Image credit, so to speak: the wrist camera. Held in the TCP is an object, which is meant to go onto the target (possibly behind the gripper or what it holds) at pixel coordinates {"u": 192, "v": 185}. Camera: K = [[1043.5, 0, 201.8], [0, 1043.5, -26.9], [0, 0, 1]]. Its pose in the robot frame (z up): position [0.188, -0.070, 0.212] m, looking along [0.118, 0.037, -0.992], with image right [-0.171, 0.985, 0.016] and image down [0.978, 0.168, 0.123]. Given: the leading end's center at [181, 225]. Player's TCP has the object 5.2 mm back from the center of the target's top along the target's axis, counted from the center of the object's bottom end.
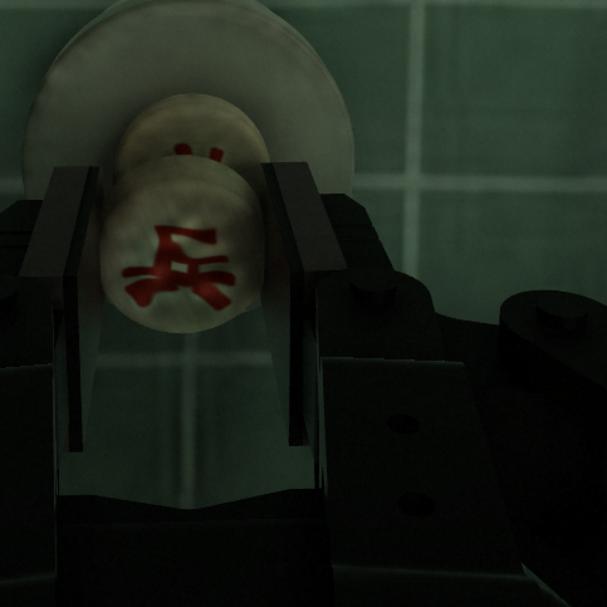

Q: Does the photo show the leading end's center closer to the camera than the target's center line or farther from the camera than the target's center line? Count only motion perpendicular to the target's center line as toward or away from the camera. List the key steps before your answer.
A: Leading end at [181, 225], target at [192, 185]
Gap along the axis ≈ 5.2 mm
Pushed straight on, it lands at [181, 213]
Its miss has a component of 27.9 px farther from the camera
Scale that way ≈ 6.23 px/mm
Offset = 27.9 / 6.23 = 4.5 mm
Answer: farther

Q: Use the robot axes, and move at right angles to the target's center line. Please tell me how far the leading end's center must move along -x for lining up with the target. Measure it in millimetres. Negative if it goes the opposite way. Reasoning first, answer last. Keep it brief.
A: Move right ≈ 1.7 mm, along [-0.18, 0.98, 0.00]
Move farther from the camera ≈ -4.5 mm, along [0.98, 0.18, 0.00]
x: 1.7 × -0.18 + -4.5 × 0.98 = -4.7 mm
Answer: 4.7

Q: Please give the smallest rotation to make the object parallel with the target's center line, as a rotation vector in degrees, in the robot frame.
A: [3, -11, 0]

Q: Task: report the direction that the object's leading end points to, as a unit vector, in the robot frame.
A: [-0.18, -0.05, -0.98]

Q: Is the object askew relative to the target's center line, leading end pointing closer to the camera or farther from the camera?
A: closer

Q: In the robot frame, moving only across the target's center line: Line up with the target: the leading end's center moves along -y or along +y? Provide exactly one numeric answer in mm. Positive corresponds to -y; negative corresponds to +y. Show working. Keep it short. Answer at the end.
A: Move right ≈ 1.7 mm, along [-0.18, 0.98, 0.00]
Move farther from the camera ≈ -4.5 mm, along [0.98, 0.18, 0.00]
y: 1.7 × 0.98 + -4.5 × 0.18 = 0.9 mm
Answer: -0.9

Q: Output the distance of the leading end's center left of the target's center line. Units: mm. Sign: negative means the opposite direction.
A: 1.7

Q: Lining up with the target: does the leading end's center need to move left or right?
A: right

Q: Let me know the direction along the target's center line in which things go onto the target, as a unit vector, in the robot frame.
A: [0.00, 0.00, -1.00]
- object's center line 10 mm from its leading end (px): [182, 263]
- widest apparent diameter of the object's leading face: 166 px
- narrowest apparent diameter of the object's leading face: 145 px
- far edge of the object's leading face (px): [182, 296]
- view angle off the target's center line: 19°
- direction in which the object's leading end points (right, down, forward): [-0.03, -0.31, 0.95]
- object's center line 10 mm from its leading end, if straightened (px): [181, 251]
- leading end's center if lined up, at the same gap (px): [193, 196]
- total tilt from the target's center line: 11°
